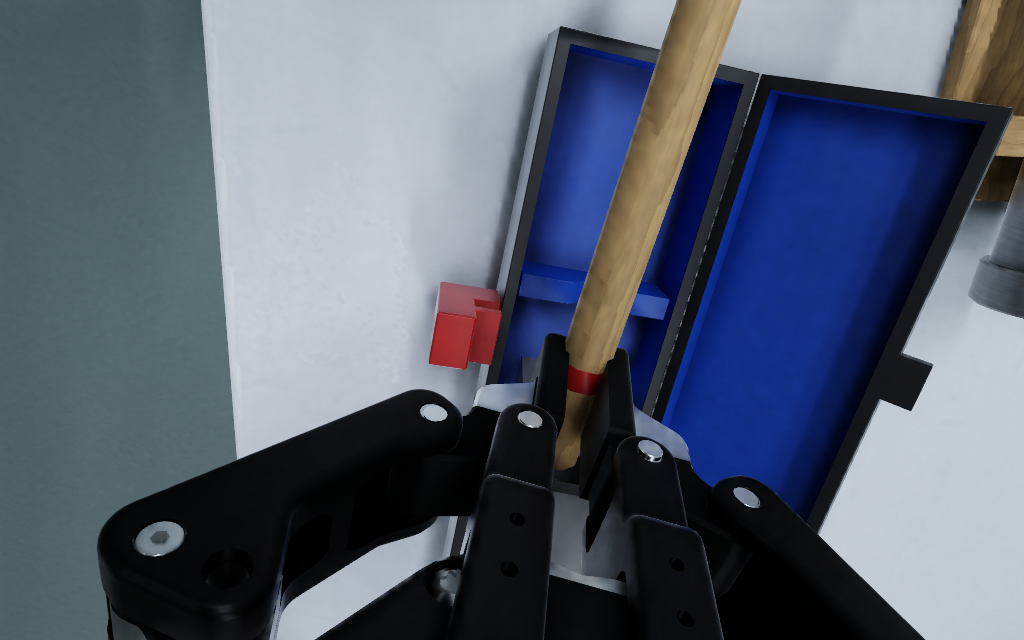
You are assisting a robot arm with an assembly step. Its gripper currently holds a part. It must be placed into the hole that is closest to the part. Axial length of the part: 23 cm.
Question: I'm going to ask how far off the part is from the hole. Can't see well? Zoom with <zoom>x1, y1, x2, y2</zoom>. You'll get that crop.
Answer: <zoom>490, 330, 690, 530</zoom>
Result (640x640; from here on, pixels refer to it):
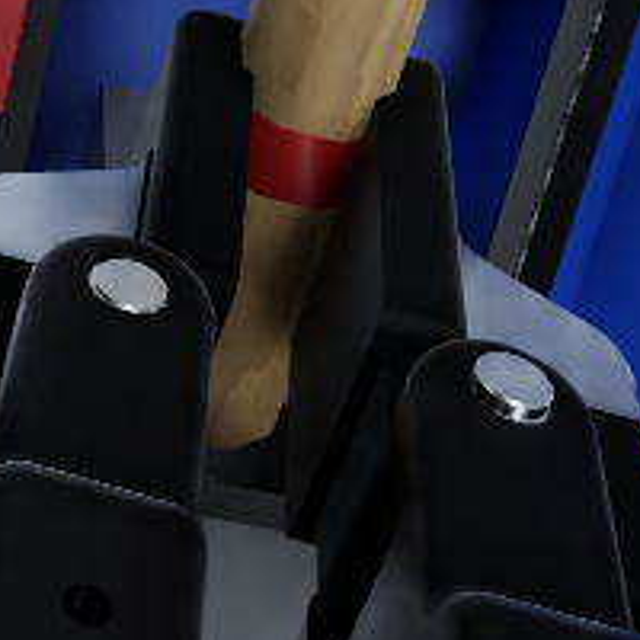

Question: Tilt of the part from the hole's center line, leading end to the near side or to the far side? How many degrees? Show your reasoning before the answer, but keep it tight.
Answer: Leading end at (197, 408)
20 mm back along its center line: (268, 202)
If it were straight, that would be at (255, 200)
The difference has a component of 2.3 px to the far side
At about 5.17 px/mm, that's 2.3 / 5.17 = 0.4 mm
Its tail end leans asin(0.4 / 20) = 1° that way, so its leading end points to the near side
Answer: Near side, 1°

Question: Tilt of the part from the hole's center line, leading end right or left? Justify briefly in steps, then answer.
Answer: Leading end at (197, 408)
20 mm back along its center line: (268, 202)
If it were straight, that would be at (255, 200)
The difference has a component of 12.9 px right
At about 12.44 px/mm, that's 12.9 / 12.44 = 1.0 mm
Its tail end leans asin(1.0 / 20) = 3° that way, so its leading end points left
Answer: Left

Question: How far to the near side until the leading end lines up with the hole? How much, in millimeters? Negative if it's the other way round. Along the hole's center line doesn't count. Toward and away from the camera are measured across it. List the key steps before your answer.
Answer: Leading end at (197, 408), hole at (252, 439)
Gap along the axis ≈ 1.2 mm
Pushed straight in, it lands at (194, 420)
Its miss has a component of 0.6 px to the far side
Scale that way ≈ 6.29 px/mm
Offset = 0.6 / 6.29 = 0.1 mm
Answer: +0.1

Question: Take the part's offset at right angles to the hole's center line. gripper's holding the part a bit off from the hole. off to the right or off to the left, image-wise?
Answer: to the left

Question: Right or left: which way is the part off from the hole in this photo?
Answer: It's off to the left.

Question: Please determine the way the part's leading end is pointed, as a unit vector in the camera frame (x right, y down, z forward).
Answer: [-0.27, 0.91, 0.32]

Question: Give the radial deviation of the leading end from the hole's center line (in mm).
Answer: 5.1 mm
